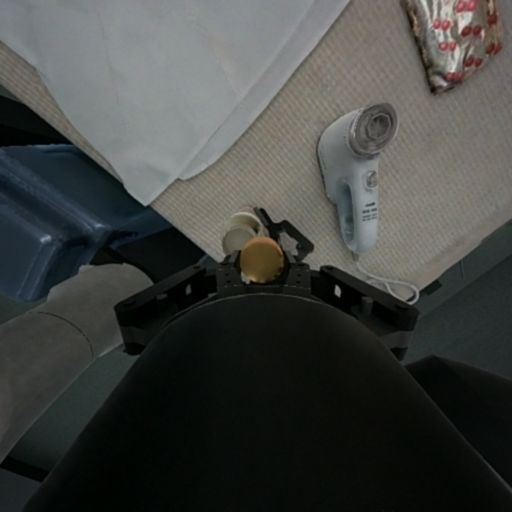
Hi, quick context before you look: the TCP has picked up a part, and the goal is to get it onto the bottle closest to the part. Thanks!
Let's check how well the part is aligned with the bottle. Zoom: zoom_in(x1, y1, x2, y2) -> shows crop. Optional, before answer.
zoom_in(190, 190, 320, 320)
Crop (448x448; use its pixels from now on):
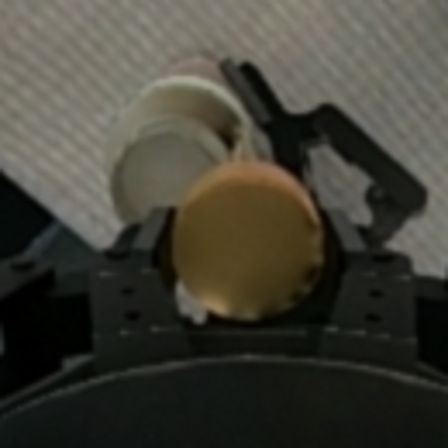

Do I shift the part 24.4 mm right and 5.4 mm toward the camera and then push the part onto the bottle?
No. That move goes the wrong way. Move the part 24.4 mm left and 5.4 mm toward the camera. Then slide it straight on.

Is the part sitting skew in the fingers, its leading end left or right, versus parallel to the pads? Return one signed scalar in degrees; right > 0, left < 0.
-0.4

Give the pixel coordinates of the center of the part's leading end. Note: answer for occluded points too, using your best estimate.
[246, 229]

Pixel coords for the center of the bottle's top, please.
[168, 191]

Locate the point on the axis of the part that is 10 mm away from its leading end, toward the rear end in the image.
[247, 241]

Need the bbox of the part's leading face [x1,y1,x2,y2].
[176, 160, 317, 294]

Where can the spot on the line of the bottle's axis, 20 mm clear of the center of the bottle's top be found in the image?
[159, 211]

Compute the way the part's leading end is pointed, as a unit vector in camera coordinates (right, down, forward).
[0.02, -0.31, 0.95]

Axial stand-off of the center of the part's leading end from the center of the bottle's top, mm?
Unclear from this far: about 3 to 22 mm. A closer look would help.

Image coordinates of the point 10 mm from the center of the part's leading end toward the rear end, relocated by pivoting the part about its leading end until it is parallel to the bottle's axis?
[247, 241]
